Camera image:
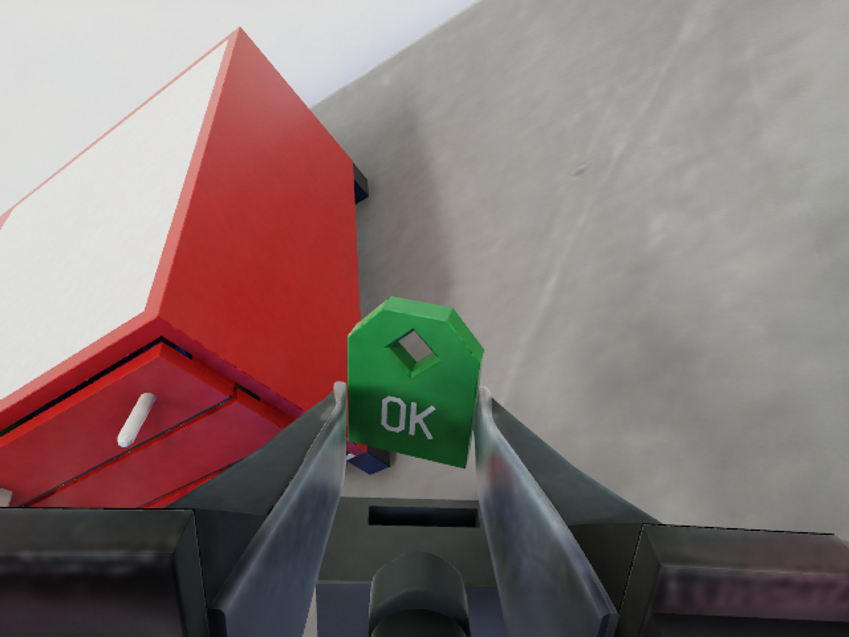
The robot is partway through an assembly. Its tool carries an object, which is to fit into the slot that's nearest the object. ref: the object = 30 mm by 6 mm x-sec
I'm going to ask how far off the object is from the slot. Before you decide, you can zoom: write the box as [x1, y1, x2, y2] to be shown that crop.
[240, 250, 600, 610]
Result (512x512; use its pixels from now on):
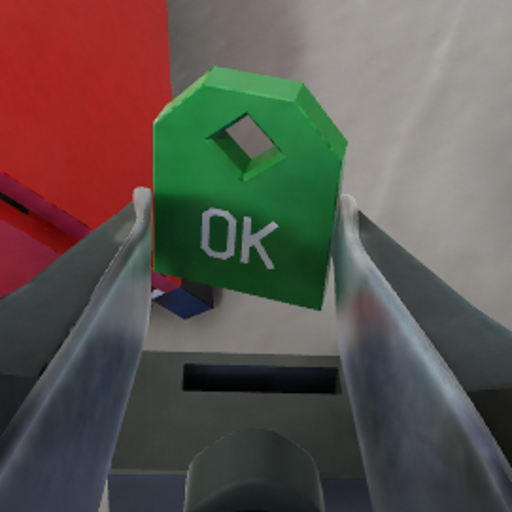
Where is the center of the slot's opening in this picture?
(261, 378)
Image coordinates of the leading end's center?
(240, 280)
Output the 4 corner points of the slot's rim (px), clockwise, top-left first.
(183, 363), (338, 367), (342, 394), (181, 390)
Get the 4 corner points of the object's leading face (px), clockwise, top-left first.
(165, 251), (327, 288), (320, 312), (153, 272)
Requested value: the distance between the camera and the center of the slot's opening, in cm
16.6 cm
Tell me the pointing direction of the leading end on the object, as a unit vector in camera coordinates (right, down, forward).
[-0.06, 0.86, 0.51]
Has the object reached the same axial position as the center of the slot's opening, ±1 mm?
No
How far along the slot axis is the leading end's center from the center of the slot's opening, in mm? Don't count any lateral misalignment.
28.2 mm
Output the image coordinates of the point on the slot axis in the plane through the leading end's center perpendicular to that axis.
(271, 263)
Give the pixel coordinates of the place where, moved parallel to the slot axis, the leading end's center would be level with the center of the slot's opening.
(233, 398)
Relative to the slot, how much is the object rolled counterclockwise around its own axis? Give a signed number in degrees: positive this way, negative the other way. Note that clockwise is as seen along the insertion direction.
-16
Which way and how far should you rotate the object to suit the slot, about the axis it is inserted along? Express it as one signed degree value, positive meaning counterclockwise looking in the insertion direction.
+16°
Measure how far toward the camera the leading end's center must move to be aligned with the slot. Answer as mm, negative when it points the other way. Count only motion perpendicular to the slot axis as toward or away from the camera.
-5.5
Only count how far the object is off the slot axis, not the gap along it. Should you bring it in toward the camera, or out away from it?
Out away from it
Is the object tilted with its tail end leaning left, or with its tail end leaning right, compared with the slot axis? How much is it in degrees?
1 degree right
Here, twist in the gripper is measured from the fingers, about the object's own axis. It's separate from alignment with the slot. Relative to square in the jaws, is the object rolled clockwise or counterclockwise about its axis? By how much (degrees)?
15 degrees clockwise
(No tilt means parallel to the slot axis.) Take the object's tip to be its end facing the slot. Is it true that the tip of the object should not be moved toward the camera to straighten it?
No
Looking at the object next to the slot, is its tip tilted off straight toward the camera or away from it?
Its tip is tilted off away from the camera.
